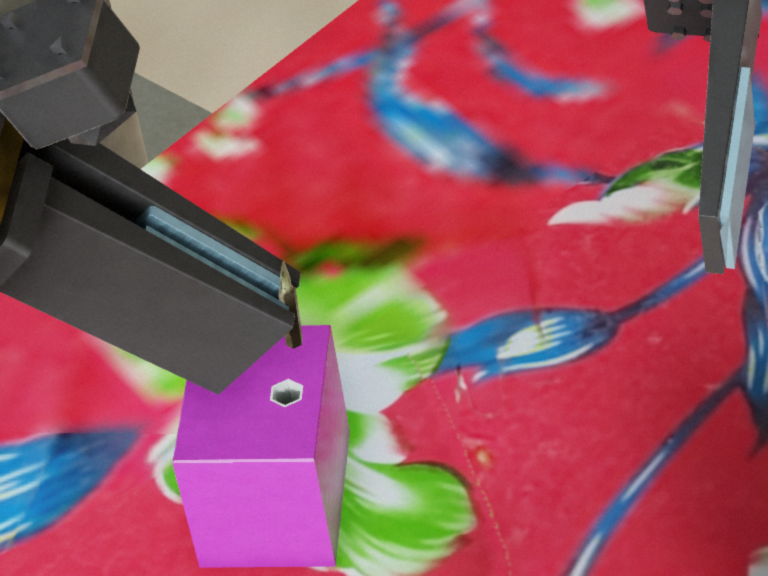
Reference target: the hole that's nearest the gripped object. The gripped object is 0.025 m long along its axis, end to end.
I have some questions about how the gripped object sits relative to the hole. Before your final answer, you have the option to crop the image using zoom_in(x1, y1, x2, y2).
zoom_in(180, 230, 390, 440)
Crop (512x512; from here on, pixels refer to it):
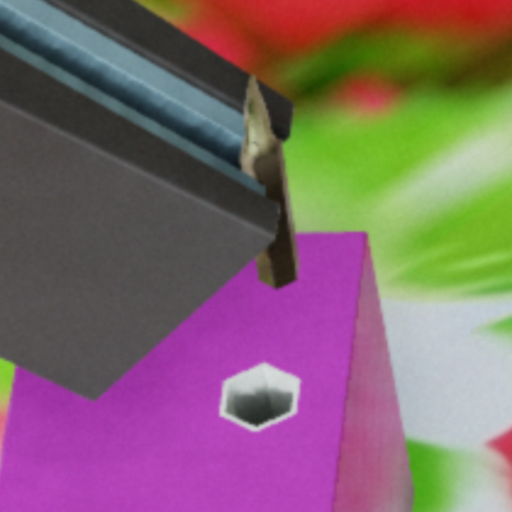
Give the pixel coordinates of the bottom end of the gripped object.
(279, 273)
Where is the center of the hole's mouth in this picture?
(259, 397)
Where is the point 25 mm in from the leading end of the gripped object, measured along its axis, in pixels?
(251, 84)
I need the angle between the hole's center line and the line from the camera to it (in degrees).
42.2°
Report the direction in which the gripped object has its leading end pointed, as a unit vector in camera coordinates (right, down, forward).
[0.08, 0.70, 0.71]
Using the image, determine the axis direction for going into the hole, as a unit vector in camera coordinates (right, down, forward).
[0.11, 0.69, 0.72]
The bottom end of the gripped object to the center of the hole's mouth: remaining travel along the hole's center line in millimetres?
17 mm
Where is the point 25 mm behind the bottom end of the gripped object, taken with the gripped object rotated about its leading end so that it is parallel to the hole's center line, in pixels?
(242, 87)
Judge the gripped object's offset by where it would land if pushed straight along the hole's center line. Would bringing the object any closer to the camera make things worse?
Yes
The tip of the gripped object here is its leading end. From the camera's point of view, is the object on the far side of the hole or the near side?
The near side
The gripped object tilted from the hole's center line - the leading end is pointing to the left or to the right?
left
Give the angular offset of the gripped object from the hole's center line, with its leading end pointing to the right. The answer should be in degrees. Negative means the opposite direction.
-1.9
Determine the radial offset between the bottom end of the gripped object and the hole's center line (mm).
4 mm
